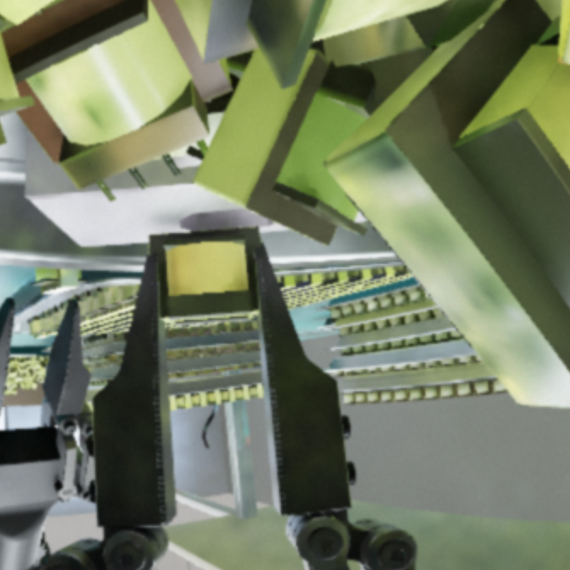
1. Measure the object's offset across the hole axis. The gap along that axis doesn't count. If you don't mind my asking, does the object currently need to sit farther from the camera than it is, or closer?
farther
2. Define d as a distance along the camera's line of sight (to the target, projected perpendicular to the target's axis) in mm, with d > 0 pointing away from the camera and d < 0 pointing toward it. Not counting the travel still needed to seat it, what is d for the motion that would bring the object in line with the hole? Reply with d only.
5.3
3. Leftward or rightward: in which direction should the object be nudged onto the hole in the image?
Rightward
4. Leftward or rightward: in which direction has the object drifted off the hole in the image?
Leftward
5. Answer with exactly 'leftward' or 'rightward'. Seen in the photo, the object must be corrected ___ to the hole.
rightward
